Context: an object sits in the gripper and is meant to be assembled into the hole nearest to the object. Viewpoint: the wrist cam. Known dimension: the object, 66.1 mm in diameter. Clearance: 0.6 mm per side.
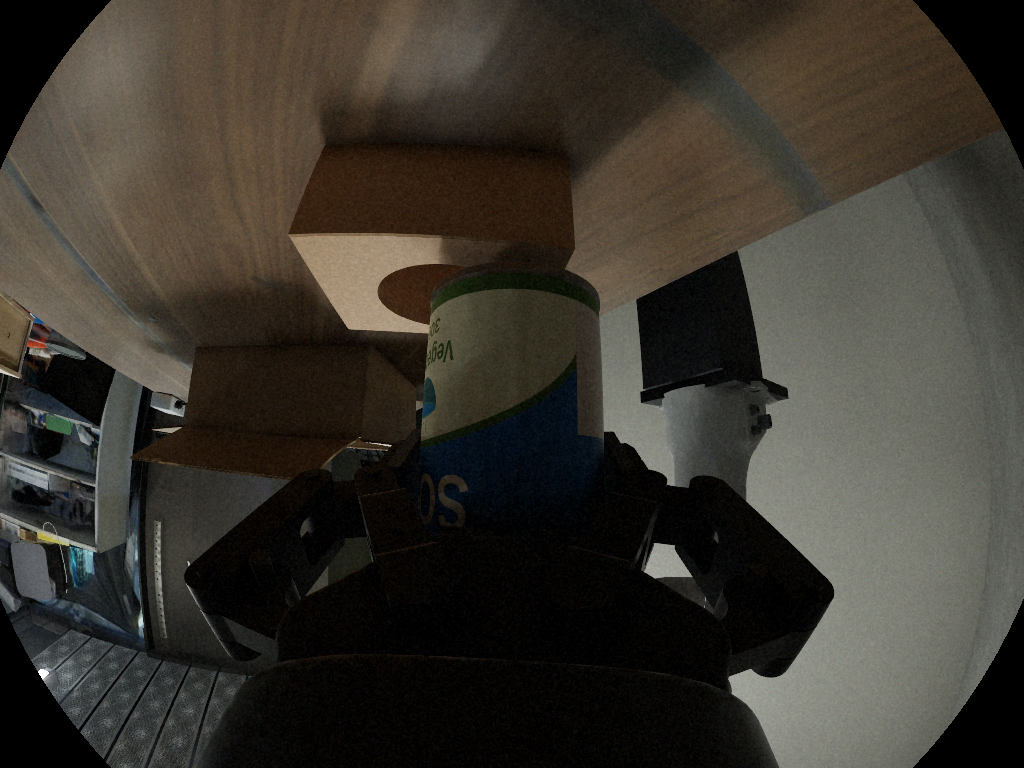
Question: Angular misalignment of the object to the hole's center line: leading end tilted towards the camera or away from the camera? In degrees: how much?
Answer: Towards, 0.8 deg

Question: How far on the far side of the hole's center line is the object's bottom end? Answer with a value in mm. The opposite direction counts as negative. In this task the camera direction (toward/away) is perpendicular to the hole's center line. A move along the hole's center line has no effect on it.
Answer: -33

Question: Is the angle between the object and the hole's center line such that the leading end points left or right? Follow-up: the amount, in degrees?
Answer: Left, 0.6 deg

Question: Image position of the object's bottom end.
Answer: [515, 305]

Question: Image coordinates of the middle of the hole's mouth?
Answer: [445, 300]

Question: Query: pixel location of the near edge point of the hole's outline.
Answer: [442, 264]

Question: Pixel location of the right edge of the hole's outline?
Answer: [514, 305]

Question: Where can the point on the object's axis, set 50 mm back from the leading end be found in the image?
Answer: [512, 432]

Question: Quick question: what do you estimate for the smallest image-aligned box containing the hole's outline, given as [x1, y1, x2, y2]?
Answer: [377, 264, 514, 327]

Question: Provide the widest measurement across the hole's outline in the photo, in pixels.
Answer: 138 px

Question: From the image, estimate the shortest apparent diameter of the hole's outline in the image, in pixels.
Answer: 62 px

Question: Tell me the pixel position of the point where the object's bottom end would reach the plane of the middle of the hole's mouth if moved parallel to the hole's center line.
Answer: [516, 270]

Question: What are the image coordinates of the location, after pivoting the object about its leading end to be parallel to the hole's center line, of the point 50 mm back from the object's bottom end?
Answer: [511, 432]
